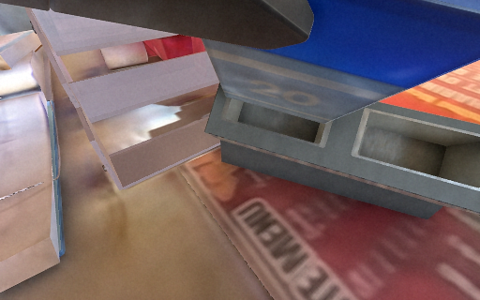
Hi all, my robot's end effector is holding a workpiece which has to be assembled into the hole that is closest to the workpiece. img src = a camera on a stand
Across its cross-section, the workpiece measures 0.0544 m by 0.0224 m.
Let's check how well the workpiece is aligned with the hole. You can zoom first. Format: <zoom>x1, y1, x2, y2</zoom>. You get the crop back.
<zoom>190, 0, 440, 250</zoom>
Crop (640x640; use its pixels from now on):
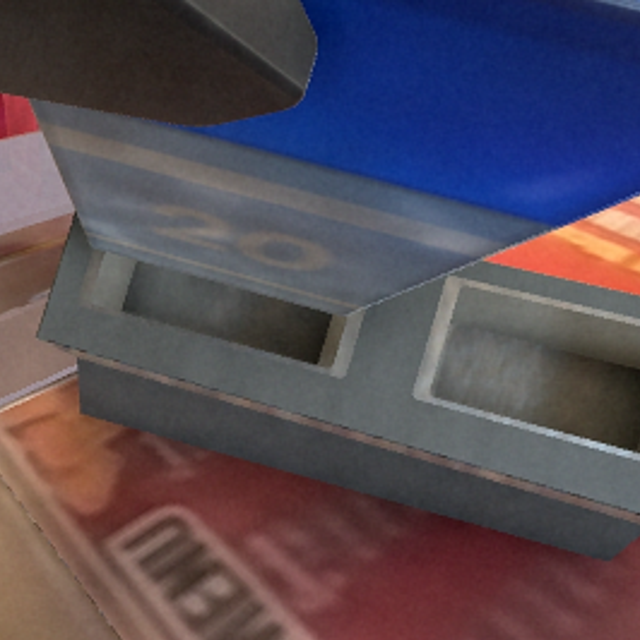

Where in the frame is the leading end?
(231, 229)

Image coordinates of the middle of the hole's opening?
(220, 283)

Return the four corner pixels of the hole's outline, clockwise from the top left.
(119, 205), (364, 261), (331, 369), (89, 303)

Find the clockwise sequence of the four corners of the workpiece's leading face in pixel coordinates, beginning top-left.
(118, 143), (376, 212), (346, 318), (88, 247)

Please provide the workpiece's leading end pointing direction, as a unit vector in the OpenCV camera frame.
[0.05, 0.02, 1.00]

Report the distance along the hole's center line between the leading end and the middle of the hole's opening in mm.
Unclear when looking along the axis: probably 4 to 18 mm. A side view would settle it.

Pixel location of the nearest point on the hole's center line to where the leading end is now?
(219, 268)

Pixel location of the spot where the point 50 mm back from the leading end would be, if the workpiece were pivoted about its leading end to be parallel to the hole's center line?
(228, 79)

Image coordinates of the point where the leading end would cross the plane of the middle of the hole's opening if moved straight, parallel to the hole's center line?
(231, 248)

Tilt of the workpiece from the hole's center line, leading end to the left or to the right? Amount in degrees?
left, 8 degrees

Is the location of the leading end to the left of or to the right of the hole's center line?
right

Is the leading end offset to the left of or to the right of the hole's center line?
right

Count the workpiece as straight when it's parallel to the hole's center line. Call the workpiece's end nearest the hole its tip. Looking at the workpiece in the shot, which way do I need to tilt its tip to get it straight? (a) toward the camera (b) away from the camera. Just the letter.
a

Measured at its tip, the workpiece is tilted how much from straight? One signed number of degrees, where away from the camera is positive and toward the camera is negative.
+4°

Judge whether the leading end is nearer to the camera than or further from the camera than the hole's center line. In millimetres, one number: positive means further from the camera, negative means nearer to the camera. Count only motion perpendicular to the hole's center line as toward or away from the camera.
7.8
